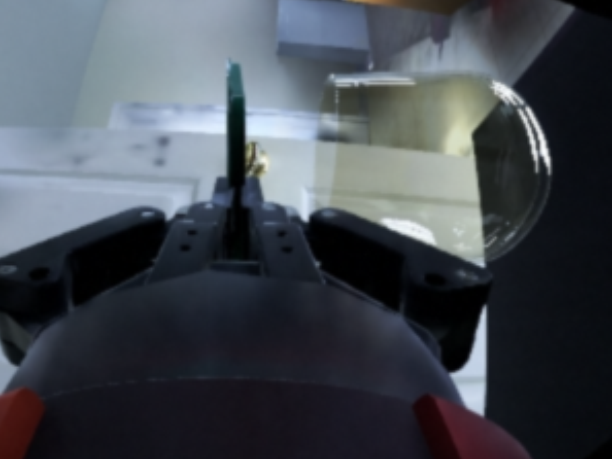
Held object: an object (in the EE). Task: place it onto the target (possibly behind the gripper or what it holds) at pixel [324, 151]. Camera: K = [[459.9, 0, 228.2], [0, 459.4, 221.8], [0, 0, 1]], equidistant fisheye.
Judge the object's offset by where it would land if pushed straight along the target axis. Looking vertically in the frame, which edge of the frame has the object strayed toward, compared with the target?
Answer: The bottom edge
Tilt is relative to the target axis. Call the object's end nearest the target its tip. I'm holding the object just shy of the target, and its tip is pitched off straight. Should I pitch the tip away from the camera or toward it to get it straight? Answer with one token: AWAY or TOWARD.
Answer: TOWARD
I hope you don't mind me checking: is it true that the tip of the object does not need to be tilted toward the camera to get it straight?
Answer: No
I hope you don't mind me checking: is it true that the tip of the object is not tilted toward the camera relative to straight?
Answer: Yes
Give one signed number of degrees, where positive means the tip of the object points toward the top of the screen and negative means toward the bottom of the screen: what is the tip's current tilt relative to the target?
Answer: 4
